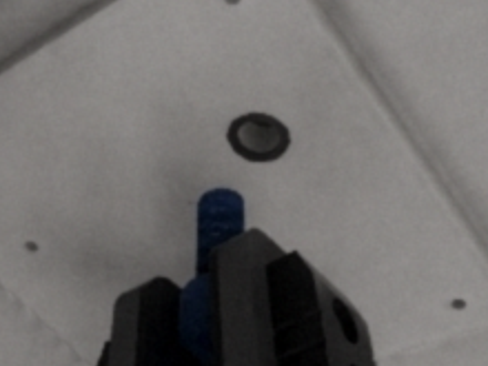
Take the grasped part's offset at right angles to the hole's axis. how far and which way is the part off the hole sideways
3.8 mm left
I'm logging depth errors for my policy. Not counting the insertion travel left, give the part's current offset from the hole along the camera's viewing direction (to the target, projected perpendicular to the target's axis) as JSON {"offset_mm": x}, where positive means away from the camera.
{"offset_mm": -6.9}
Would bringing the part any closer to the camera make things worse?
Yes
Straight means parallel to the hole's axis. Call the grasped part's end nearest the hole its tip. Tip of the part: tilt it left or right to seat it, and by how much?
Right by 11°
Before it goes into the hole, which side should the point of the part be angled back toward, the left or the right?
It should be angled back toward the right.
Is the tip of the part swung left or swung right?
It's swung left.
